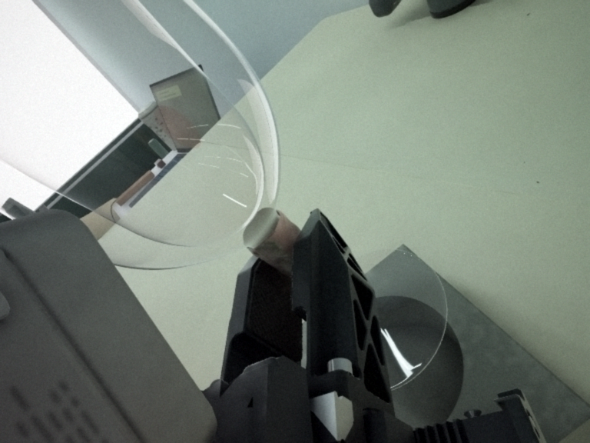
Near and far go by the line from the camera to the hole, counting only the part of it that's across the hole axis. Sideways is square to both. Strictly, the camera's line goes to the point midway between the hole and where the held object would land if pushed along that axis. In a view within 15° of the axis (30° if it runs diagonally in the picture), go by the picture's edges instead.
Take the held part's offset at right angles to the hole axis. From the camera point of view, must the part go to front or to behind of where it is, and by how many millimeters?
To front, 9.7 mm
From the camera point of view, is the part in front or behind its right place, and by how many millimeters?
Behind, 9.7 mm
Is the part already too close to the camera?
No
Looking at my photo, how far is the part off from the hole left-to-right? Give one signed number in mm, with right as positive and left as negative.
+12.1 mm
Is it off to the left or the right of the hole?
right
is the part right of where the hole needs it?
yes
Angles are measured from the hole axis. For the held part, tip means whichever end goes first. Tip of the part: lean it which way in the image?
Left
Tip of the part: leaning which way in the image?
Right
